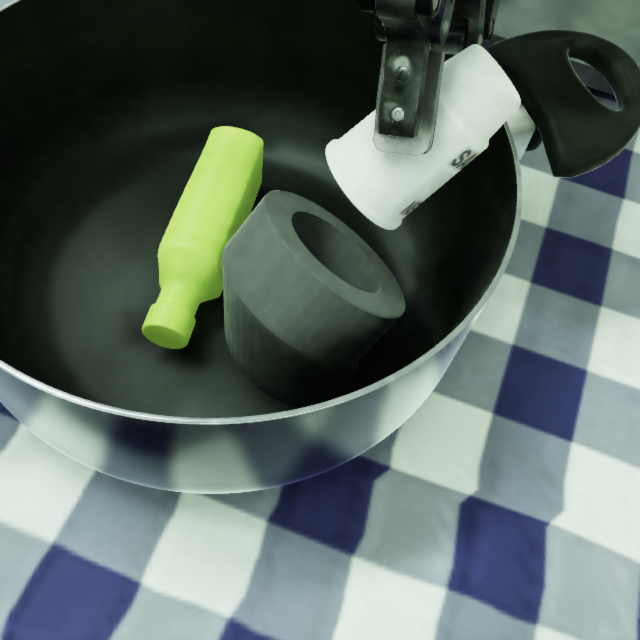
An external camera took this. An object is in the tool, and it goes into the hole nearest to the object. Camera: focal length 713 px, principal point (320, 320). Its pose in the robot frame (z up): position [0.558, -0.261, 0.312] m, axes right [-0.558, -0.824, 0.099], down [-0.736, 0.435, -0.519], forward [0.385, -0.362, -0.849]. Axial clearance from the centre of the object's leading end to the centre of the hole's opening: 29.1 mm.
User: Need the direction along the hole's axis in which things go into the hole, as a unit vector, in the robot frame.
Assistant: [0.00, 0.66, -0.75]
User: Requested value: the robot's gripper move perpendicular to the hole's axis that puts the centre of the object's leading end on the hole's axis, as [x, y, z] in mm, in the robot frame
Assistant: [-8.7, -4.0, -3.5]
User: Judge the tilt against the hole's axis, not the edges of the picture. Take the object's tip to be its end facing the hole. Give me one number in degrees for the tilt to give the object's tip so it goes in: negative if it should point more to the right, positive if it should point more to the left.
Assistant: -9.6°
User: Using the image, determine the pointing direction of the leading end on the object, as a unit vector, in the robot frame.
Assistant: [0.19, 0.64, -0.74]
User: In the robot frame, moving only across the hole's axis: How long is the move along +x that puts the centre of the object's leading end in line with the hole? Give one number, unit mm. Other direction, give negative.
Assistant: -8.7
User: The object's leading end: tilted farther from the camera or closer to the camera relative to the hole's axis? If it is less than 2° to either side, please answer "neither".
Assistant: farther
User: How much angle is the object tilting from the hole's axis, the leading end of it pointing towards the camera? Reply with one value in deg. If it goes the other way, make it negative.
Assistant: -5.7
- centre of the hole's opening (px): (337, 251)
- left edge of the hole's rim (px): (293, 213)
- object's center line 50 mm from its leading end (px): (457, 107)
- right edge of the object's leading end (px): (396, 227)
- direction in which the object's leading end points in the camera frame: [-0.71, 0.52, 0.47]
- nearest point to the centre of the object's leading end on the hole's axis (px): (380, 201)
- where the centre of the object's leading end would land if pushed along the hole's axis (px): (320, 236)
